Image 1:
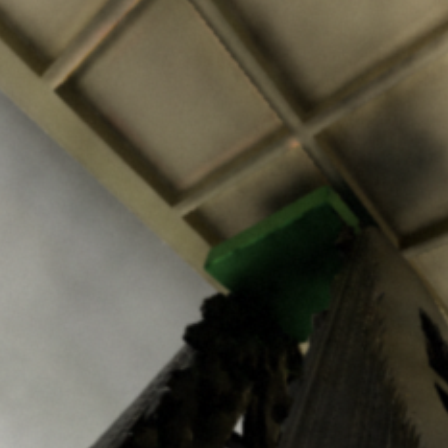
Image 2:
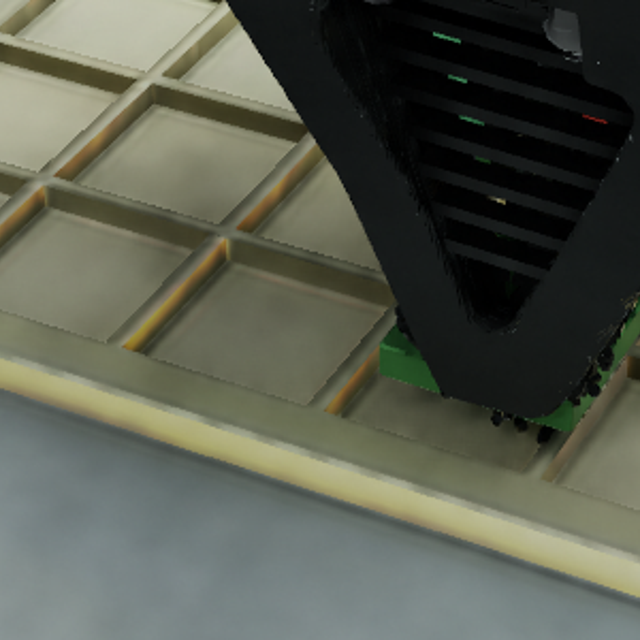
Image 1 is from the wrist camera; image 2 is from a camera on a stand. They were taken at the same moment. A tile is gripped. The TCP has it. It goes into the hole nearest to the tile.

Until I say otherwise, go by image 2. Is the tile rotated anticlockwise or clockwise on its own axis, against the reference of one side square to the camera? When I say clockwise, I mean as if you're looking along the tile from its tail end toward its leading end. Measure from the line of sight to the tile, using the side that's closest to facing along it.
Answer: Clockwise

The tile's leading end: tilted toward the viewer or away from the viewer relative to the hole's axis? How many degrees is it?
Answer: 0°

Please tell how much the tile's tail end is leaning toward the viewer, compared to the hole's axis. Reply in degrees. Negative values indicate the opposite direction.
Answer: 0

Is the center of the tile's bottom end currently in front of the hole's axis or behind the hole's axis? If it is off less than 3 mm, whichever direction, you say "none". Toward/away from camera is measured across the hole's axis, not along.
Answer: none

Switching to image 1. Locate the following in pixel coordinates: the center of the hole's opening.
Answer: (282,236)

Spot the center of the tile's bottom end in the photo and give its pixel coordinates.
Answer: (308,266)

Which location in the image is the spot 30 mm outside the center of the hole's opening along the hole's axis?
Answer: (252,379)

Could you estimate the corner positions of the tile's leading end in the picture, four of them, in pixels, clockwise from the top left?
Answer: (207,250), (327,182), (413,283), (294,328)

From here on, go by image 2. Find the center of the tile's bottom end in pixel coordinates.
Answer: (515,346)

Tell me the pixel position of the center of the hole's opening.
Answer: (468,380)

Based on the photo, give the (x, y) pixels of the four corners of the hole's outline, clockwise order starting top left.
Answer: (420,294), (613,349), (521,474), (320,411)

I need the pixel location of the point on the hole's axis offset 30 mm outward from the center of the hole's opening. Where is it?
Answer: (469,178)

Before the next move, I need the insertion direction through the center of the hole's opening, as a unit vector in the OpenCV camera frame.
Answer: [0.03, 0.73, 0.68]

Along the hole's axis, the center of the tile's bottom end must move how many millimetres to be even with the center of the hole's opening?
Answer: 4.9 mm

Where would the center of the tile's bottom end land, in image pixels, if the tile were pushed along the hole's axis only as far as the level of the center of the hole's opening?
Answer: (514,378)

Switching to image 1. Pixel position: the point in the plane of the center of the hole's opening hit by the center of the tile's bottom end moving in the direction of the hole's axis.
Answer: (311,248)
